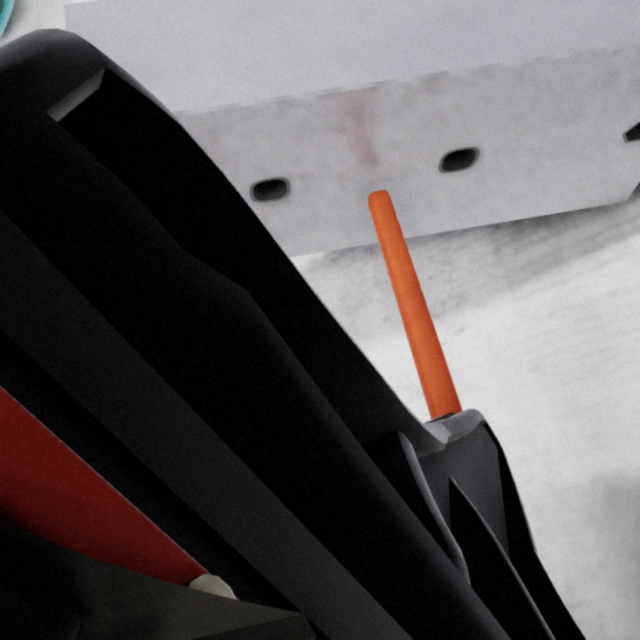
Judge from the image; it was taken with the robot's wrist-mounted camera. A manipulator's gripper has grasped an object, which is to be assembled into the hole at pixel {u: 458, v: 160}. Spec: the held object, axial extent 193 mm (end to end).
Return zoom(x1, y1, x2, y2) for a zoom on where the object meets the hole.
zoom(230, 40, 530, 340)
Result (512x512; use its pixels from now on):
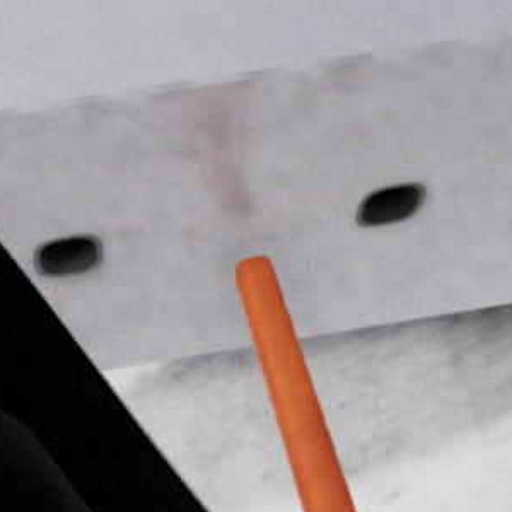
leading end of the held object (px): [250, 263]
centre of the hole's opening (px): [390, 205]
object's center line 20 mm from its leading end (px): [296, 408]
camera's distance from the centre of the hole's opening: 16.2 cm
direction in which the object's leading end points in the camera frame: [-0.25, -0.92, 0.29]
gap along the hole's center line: 4.4 mm
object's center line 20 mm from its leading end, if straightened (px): [286, 405]
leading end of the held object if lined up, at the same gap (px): [399, 234]
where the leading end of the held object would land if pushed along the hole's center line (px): [243, 233]

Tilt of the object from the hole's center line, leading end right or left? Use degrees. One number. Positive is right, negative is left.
-3

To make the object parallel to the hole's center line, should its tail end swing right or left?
left

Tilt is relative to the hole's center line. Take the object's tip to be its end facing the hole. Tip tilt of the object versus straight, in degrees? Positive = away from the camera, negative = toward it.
-6°
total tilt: 7 deg
